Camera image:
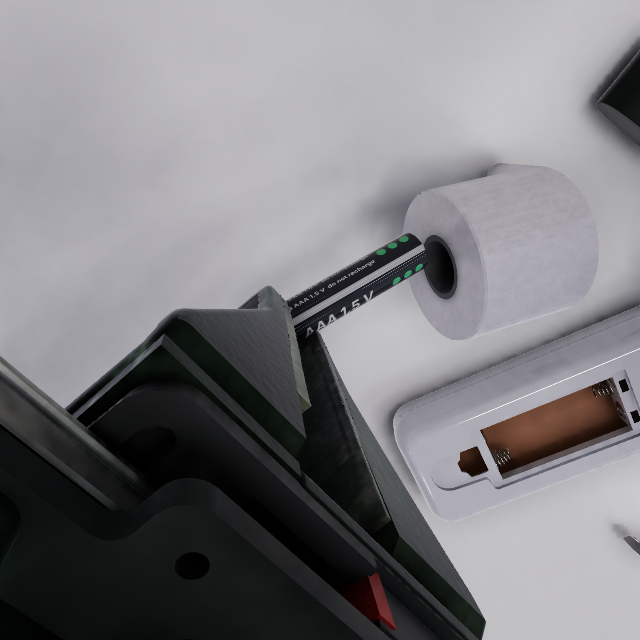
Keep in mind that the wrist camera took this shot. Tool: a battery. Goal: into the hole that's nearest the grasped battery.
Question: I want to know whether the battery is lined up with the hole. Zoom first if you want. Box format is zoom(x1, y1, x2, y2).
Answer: zoom(290, 140, 500, 350)
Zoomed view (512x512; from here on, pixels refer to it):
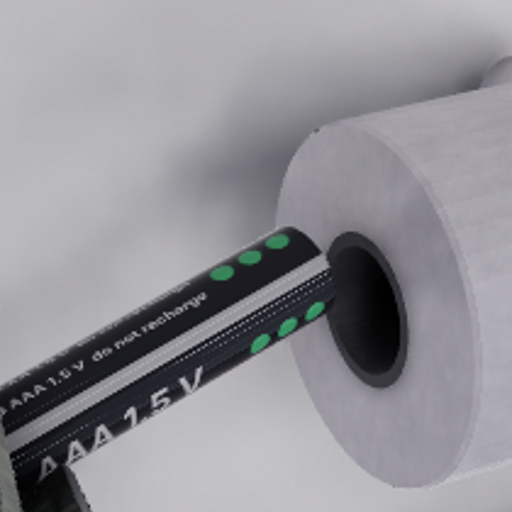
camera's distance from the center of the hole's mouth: 15.1 cm
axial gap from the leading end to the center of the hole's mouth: 5.8 mm
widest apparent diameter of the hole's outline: 133 px
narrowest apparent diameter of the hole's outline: 65 px
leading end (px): x=308, y=267
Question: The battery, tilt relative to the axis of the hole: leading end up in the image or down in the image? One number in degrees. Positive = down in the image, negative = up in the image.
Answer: -14
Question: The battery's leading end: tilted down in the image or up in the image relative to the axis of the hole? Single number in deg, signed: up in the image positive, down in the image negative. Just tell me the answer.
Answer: 14
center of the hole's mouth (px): x=363, y=310
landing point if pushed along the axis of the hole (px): x=356, y=254
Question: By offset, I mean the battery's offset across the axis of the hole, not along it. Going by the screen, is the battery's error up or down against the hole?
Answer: The error is up on the screen.
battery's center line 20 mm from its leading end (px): x=152, y=357
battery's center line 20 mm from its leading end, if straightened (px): x=133, y=311
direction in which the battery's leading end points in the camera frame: [0.83, -0.49, 0.26]
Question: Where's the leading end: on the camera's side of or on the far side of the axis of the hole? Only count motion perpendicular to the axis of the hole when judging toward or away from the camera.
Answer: camera's side
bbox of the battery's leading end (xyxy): [277, 222, 340, 310]
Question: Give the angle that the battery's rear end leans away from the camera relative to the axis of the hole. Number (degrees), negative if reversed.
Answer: -1
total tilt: 15 degrees
